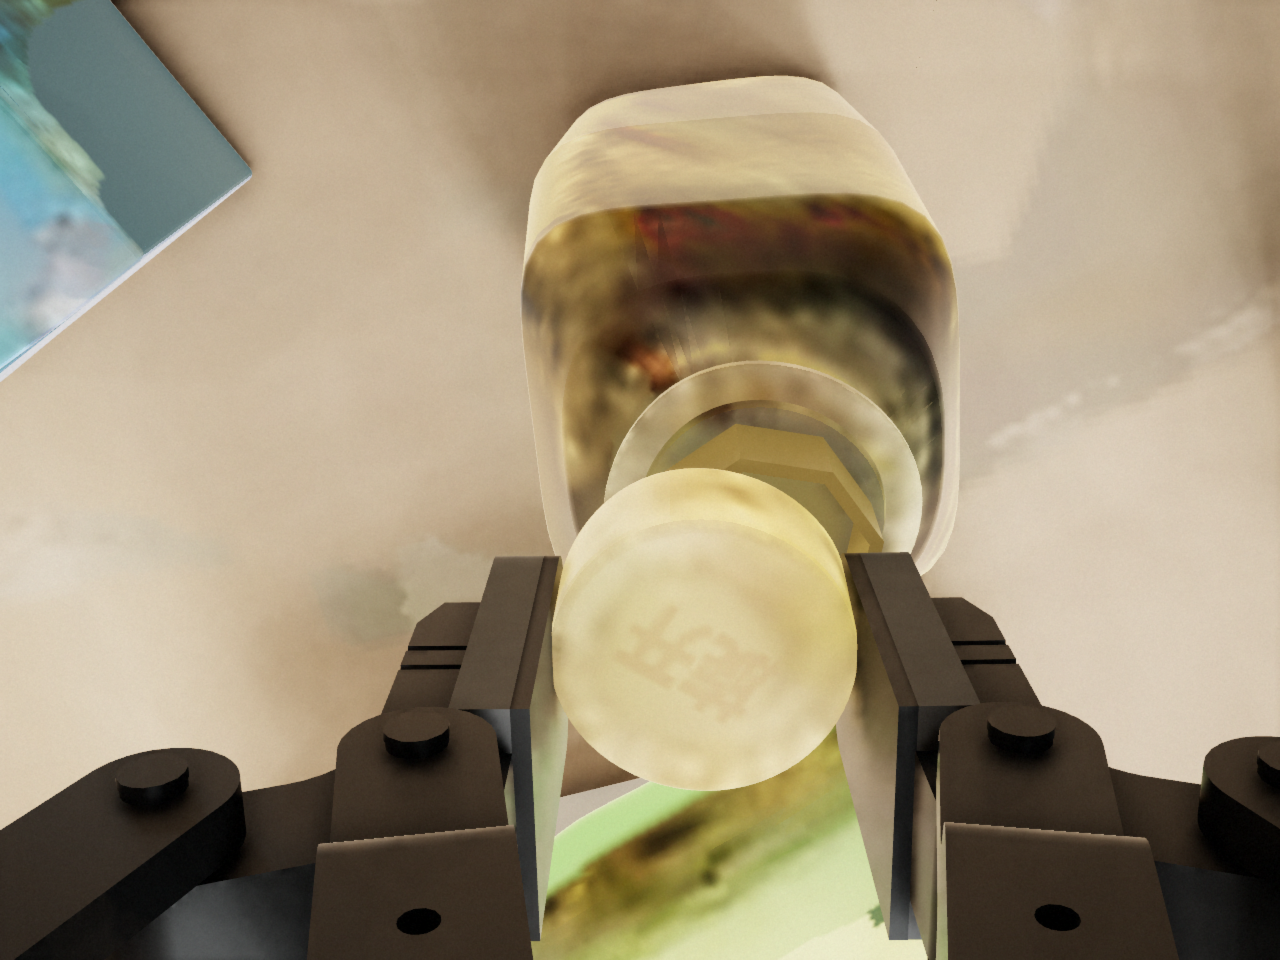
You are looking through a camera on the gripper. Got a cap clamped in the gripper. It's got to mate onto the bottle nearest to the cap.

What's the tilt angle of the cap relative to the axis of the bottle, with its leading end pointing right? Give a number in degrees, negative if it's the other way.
-2.0
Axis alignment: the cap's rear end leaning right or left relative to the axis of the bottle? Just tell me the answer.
Right
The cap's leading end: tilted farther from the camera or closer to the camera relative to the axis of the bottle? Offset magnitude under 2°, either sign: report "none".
Farther
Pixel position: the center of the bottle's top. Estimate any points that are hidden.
(766, 567)
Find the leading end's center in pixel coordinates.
(701, 599)
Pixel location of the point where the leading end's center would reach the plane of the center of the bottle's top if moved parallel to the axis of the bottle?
(701, 590)
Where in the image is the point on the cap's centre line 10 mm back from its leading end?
(707, 638)
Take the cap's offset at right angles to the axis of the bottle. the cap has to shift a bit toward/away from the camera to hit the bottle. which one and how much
toward, 2 mm
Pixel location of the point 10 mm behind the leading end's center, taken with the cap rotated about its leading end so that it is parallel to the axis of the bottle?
(704, 645)
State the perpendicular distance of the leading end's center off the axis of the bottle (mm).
7 mm
